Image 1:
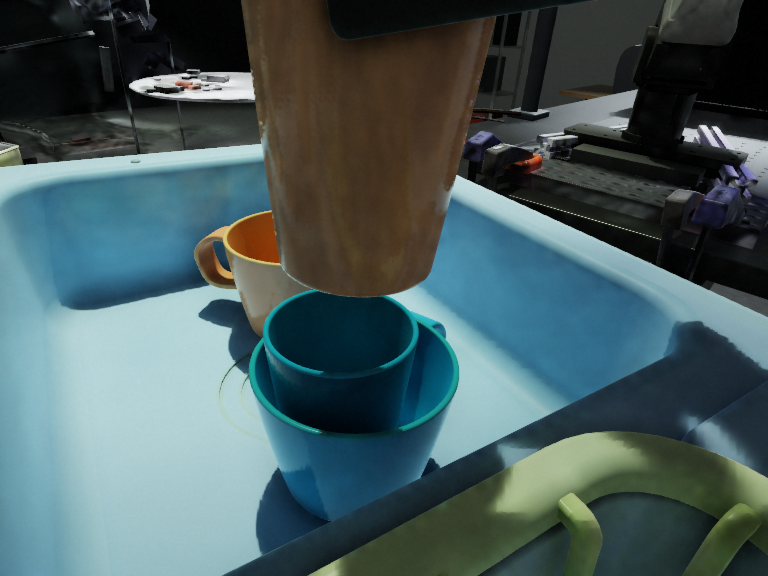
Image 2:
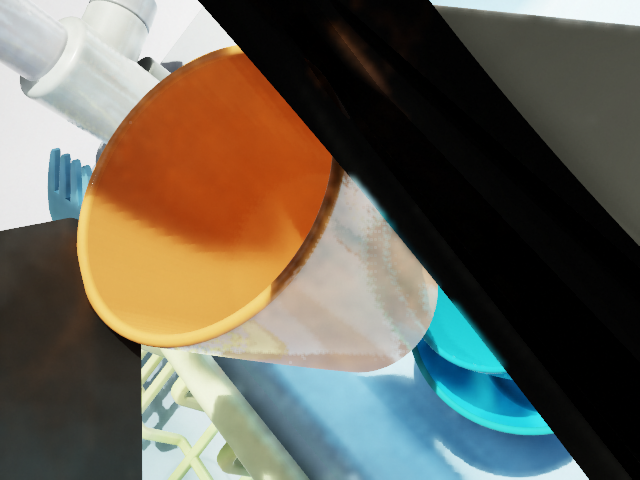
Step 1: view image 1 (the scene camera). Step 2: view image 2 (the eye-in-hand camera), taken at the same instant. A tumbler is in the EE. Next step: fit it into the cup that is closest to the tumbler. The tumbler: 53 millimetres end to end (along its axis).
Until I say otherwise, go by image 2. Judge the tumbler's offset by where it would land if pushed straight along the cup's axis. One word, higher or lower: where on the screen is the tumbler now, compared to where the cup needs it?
lower
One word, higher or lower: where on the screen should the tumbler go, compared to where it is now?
higher
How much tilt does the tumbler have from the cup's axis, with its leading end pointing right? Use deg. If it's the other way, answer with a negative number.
-2
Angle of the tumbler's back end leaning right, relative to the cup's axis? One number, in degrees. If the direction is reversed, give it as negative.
2
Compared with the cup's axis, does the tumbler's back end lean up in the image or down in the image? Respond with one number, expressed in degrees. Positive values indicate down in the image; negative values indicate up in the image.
1
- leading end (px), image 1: (356, 262)
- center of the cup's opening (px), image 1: (341, 325)
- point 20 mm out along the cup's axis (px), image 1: (342, 257)
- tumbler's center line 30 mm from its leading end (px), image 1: (364, 105)
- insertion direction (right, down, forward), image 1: [-0.05, 0.86, 0.50]
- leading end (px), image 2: (365, 296)
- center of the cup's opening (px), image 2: (490, 282)
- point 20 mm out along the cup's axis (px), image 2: (464, 253)
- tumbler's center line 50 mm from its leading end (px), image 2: (207, 190)
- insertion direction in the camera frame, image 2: [0.50, 0.35, 0.79]
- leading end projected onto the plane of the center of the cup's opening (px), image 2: (418, 329)
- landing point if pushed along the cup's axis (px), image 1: (353, 374)
